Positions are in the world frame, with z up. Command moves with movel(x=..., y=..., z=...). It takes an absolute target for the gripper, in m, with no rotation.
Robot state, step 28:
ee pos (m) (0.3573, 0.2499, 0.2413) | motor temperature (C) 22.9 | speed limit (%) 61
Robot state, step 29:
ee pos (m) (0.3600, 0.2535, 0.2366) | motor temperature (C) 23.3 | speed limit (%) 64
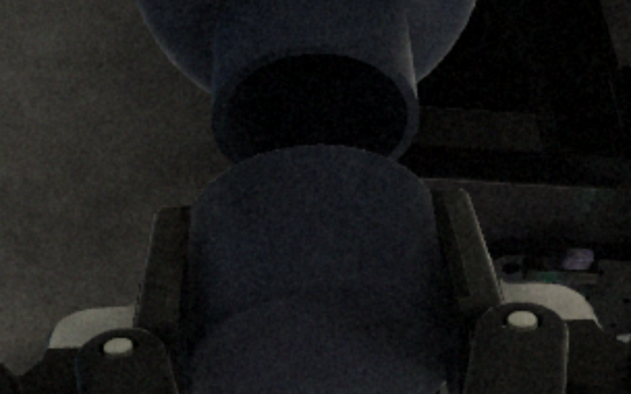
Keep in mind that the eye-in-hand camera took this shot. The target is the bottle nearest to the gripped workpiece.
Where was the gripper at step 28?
(0.3573, 0.2499, 0.2413)
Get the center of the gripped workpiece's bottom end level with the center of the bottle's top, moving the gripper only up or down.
movel(x=0.3600, y=0.2535, z=0.2188)
